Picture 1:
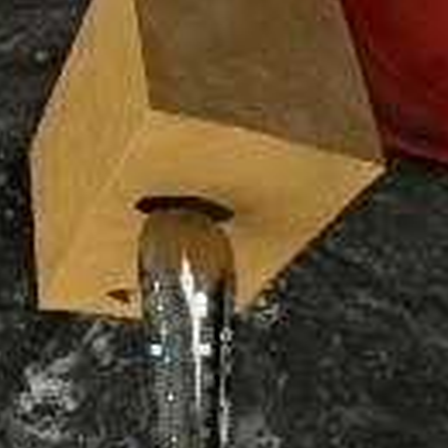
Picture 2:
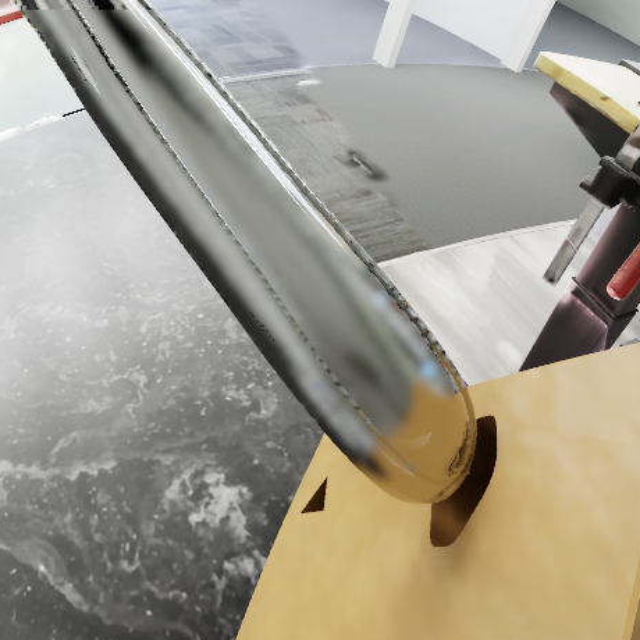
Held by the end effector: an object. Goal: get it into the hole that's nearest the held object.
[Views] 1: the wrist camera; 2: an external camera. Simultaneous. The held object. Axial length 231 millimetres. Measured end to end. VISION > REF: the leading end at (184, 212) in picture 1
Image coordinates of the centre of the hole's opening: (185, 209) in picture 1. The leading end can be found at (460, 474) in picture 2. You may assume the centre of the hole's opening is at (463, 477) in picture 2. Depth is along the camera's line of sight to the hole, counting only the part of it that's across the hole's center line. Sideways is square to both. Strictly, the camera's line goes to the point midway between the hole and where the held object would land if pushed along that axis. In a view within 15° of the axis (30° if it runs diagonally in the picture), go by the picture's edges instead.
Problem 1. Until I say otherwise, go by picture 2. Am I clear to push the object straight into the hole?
Not yet. Tilt the object's tail end 9 degrees toward the bottom of the picture and 2 degrees further from the camera, pivoting on its leading end. Then guide it straight in.
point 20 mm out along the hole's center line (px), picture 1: (194, 280)
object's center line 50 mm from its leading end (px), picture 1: (191, 387)
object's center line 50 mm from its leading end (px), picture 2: (227, 188)
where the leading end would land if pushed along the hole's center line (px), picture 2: (463, 476)
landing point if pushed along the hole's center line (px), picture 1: (184, 209)

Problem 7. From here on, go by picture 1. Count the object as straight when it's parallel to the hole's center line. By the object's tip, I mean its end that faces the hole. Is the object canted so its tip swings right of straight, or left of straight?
Right

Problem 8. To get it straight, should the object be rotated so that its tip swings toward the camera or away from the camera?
Toward the camera
